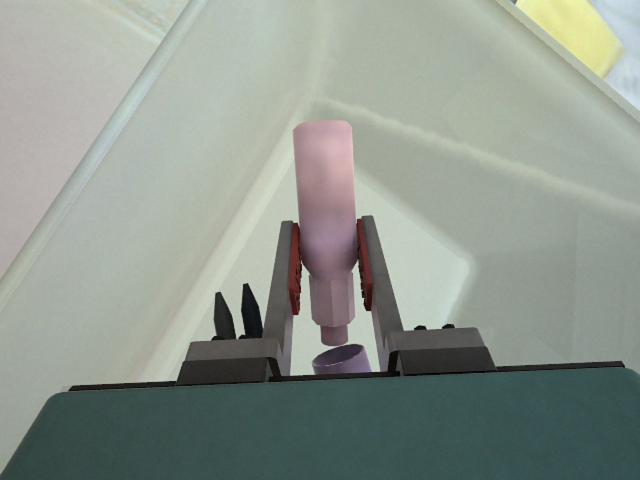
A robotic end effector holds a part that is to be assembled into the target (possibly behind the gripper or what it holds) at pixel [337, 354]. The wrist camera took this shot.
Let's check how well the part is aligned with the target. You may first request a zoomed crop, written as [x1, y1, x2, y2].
[270, 260, 410, 400]
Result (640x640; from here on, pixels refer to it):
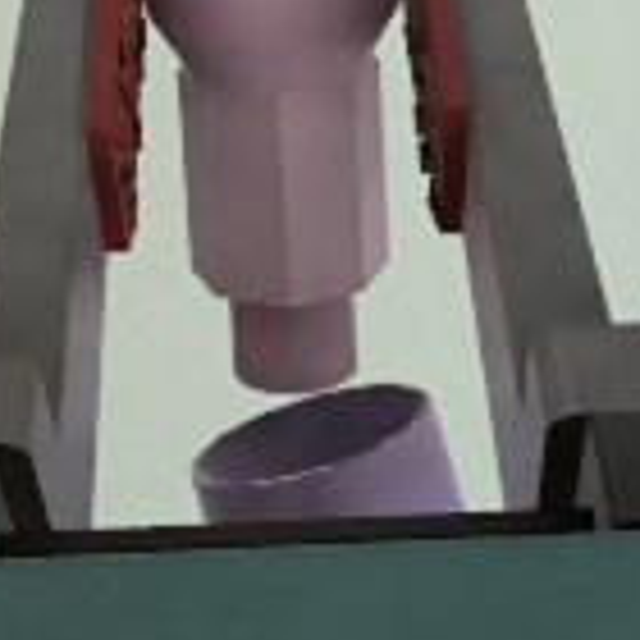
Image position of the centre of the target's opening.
(310, 432)
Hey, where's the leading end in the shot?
(295, 365)
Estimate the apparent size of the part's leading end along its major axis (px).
124 px
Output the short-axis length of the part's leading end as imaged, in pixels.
57 px
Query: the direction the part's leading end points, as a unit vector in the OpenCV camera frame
[0.06, 0.98, 0.17]
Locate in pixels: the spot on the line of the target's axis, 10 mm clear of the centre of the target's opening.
(282, 337)
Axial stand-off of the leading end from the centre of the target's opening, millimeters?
5.6 mm
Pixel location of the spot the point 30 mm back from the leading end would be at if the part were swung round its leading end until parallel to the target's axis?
(212, 89)
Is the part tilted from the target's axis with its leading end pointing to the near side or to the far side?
far side
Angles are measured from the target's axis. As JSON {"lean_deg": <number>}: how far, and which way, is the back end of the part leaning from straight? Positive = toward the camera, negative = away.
{"lean_deg": 13}
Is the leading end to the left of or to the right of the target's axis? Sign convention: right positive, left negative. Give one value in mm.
0.5
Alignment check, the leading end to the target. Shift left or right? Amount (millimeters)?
left, 0.5 mm
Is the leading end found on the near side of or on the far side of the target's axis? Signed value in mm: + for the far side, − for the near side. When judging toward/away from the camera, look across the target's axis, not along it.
5.0
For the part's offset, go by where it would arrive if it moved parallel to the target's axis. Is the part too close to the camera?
No.
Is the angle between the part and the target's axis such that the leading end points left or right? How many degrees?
left, 12 degrees
